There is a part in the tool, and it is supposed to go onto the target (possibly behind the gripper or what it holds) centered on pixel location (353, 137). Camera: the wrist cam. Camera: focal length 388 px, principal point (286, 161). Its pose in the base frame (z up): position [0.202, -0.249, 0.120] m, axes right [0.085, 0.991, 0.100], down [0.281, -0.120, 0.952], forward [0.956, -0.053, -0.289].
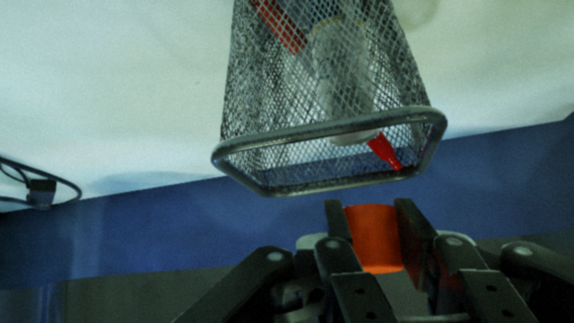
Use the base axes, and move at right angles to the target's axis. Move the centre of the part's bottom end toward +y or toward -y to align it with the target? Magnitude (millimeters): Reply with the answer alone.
-y, 0.5 mm
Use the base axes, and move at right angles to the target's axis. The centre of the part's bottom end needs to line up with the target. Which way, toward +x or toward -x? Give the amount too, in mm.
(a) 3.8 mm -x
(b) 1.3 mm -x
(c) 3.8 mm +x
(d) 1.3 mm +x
a
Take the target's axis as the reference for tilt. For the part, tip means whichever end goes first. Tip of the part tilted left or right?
Right
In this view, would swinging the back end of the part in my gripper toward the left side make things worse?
Yes
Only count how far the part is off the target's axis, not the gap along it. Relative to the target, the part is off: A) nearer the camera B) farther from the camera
B
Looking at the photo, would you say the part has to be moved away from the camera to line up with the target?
No
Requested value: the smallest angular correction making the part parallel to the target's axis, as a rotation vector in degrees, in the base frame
[-4, 5, 0]
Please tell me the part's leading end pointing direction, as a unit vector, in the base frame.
[0.09, 0.07, -0.99]
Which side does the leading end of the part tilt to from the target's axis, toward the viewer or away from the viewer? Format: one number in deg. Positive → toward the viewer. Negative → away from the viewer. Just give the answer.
-5.4
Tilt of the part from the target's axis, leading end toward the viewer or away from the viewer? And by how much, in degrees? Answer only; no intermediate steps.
away, 5.4°
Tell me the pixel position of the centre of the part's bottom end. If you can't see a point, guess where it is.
(364, 211)
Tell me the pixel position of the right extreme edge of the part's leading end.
(396, 209)
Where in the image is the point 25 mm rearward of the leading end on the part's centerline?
(370, 270)
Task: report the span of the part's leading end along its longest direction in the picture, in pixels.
63 px
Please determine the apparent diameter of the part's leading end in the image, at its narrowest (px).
15 px
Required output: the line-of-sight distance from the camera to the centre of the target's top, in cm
17.9 cm
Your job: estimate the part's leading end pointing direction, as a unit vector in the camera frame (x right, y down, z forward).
[-0.02, -0.93, 0.37]
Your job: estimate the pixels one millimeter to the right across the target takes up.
2.2
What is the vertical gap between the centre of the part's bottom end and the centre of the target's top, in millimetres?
33.3 mm
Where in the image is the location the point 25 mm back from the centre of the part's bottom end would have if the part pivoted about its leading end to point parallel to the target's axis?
(374, 270)
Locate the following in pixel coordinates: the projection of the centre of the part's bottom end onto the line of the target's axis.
(364, 210)
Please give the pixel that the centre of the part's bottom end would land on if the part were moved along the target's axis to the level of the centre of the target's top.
(353, 140)
